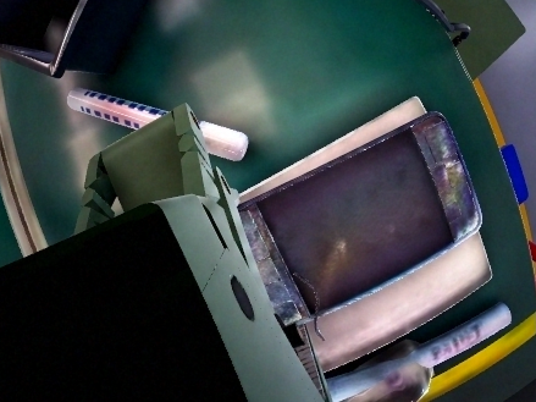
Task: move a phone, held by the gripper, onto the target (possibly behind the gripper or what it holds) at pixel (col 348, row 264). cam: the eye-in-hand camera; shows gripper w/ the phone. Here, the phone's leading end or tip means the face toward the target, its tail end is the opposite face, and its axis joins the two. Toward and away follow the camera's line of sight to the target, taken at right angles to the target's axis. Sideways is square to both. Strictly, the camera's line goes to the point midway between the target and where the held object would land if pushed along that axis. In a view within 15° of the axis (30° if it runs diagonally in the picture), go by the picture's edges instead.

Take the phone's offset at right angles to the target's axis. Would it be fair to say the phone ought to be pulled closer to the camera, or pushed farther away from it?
pushed

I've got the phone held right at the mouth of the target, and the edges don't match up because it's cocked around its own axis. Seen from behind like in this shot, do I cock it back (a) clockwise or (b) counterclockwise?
b

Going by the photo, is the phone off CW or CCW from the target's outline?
It's off 3° CW.

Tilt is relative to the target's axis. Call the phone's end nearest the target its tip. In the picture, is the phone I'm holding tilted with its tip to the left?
Yes

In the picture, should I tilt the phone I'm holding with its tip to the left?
No
